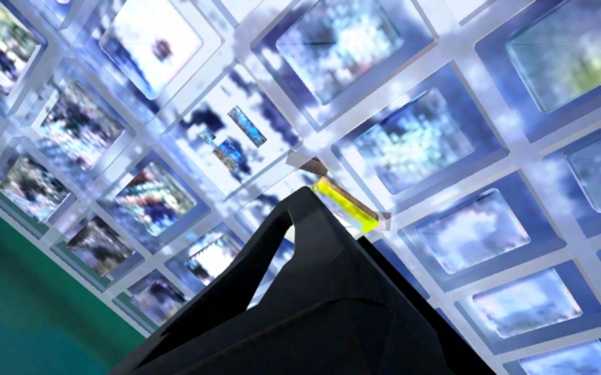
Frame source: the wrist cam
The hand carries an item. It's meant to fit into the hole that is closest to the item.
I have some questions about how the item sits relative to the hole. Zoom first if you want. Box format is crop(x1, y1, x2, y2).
crop(210, 50, 520, 360)
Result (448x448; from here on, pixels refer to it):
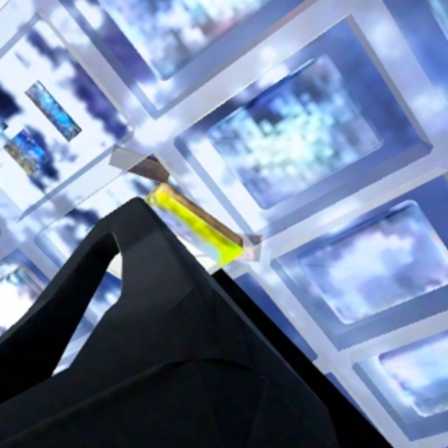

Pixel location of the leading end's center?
(164, 242)

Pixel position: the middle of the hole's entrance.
(129, 246)

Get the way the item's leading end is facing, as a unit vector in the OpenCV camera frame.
[0.20, -0.62, 0.76]

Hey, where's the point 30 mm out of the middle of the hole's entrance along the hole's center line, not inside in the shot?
(102, 318)

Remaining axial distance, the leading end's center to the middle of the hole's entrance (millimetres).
5.3 mm

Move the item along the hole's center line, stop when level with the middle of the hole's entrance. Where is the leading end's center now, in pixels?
(167, 232)

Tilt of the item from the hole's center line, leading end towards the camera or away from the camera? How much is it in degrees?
Towards, 11°

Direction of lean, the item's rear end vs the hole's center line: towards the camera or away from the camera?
Away

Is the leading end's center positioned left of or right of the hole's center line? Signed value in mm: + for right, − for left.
8.9

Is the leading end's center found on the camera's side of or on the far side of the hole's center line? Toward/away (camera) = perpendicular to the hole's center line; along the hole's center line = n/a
Camera's side

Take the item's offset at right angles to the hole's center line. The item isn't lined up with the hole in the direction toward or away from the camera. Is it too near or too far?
Too near

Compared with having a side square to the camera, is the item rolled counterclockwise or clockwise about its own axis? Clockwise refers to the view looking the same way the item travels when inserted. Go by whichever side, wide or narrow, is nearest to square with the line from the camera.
Clockwise

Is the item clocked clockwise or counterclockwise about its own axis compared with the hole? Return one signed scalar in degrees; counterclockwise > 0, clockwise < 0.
12

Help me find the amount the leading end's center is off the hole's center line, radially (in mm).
12.2 mm
